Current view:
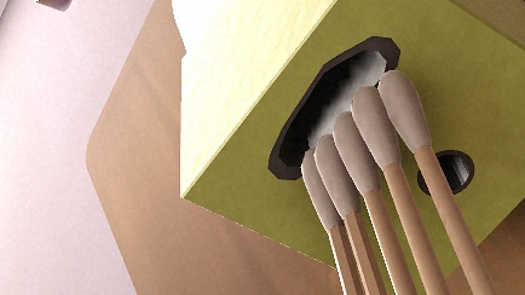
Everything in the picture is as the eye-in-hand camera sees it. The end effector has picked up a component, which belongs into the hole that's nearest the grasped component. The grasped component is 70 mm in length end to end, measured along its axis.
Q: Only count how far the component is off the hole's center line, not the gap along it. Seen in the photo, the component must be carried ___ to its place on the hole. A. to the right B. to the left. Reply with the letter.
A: B

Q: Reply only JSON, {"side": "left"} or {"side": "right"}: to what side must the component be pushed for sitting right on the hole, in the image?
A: {"side": "left"}

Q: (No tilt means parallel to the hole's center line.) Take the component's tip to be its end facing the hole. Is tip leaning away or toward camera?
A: toward

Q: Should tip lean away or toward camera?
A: away

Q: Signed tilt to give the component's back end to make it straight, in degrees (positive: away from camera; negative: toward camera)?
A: -12°
